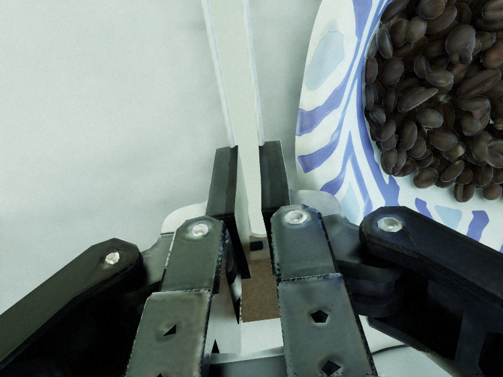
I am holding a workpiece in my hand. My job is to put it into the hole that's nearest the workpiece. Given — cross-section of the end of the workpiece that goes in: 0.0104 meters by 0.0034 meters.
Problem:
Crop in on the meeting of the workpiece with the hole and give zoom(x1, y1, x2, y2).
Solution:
zoom(200, 130, 340, 270)
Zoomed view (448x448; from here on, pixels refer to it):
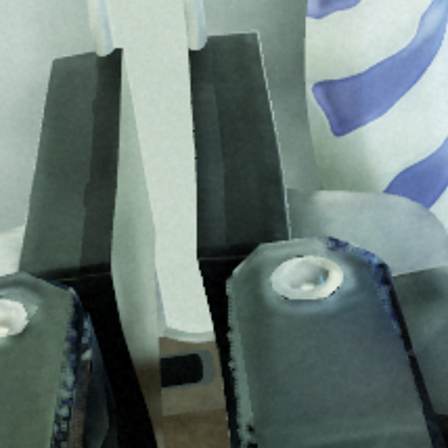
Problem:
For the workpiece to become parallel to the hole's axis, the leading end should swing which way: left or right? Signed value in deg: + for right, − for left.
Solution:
1
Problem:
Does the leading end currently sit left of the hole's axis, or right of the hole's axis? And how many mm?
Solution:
Right, 5.9 mm
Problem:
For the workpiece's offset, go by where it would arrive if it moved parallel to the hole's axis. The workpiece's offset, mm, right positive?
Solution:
5.9 mm
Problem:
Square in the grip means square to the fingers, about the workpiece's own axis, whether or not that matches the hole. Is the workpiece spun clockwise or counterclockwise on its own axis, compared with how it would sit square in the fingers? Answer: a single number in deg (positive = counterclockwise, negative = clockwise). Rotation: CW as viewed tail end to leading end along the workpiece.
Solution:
-10
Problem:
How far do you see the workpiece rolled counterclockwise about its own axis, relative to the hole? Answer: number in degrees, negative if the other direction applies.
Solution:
-11
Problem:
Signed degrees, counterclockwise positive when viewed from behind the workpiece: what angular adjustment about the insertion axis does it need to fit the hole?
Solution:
+11
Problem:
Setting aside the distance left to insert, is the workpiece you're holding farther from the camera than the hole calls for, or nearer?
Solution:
Nearer
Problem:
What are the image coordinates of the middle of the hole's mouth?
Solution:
[151, 374]
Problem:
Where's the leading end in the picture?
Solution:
[198, 337]
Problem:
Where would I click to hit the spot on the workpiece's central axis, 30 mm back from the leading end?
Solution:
[160, 102]
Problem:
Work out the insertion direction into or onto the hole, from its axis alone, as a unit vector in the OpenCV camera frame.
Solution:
[0.15, 0.82, 0.55]
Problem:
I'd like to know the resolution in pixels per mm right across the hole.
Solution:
8.7
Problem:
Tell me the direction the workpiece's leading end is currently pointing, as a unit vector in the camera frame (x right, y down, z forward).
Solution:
[0.13, 0.82, 0.55]
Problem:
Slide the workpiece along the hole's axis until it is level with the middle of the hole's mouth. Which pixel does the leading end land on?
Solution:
[207, 389]
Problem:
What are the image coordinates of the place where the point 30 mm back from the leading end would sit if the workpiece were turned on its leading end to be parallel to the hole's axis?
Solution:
[155, 102]
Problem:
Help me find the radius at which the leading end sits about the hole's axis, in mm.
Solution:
7.4 mm
